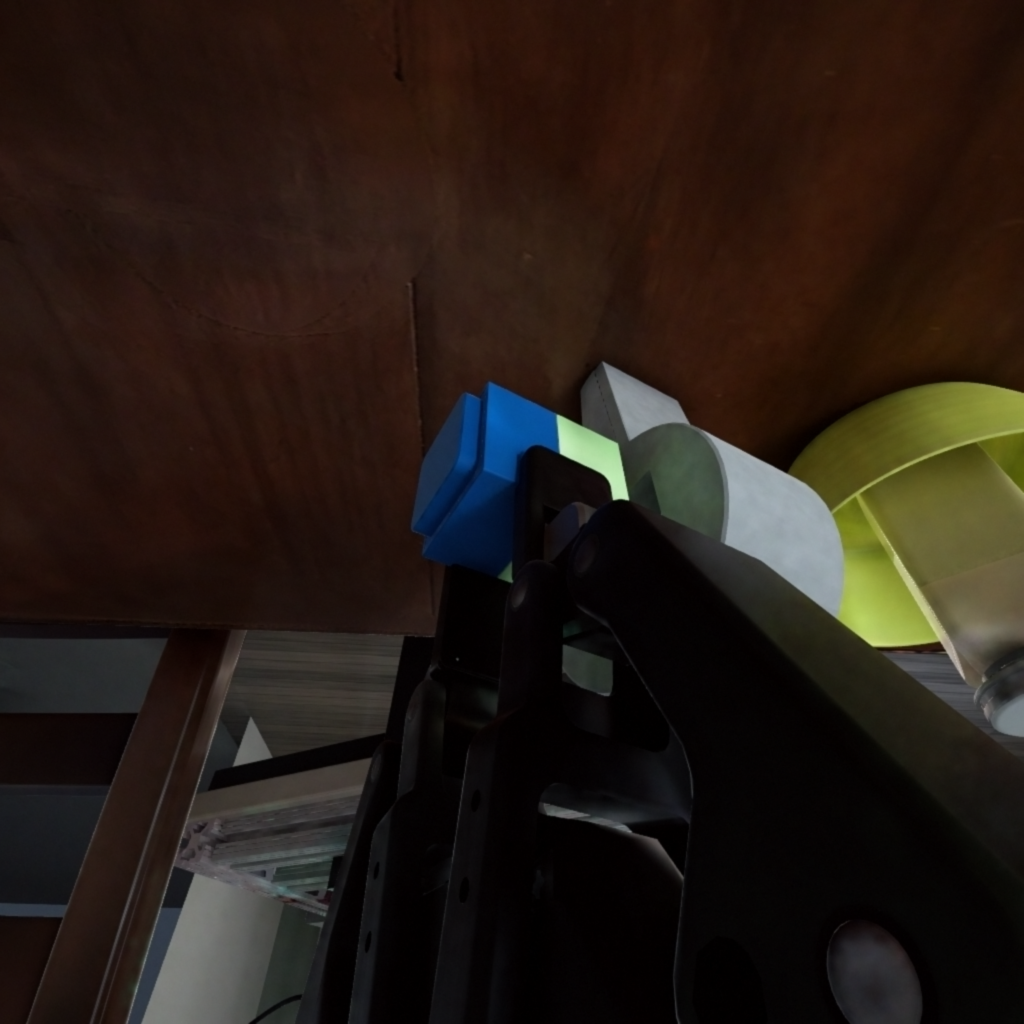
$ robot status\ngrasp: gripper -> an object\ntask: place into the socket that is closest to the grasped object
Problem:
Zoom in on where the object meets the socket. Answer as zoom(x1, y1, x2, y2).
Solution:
zoom(350, 350, 760, 760)
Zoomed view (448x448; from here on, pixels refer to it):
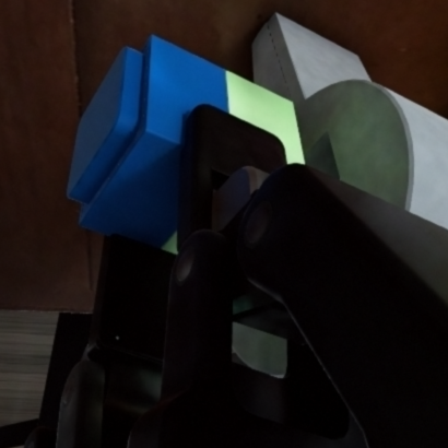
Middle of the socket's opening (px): (296,219)
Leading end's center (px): (260,189)
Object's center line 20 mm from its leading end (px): (188,159)
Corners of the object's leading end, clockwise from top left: (292,101), (312,199), (228,278), (222,181)
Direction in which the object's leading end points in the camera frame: [0.87, 0.34, 0.35]
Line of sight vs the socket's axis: 59 deg
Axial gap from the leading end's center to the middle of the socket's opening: 10.5 mm
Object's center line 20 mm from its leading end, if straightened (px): (187,159)
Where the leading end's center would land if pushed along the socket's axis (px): (296,203)
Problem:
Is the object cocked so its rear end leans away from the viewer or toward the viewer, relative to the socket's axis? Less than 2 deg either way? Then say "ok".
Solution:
ok
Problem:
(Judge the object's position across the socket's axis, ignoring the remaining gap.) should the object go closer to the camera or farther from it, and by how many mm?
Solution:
closer to the camera, 2.6 mm
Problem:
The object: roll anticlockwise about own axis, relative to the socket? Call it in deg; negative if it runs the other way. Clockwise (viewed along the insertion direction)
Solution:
-1
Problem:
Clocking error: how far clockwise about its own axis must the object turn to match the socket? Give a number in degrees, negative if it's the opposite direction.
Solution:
-1
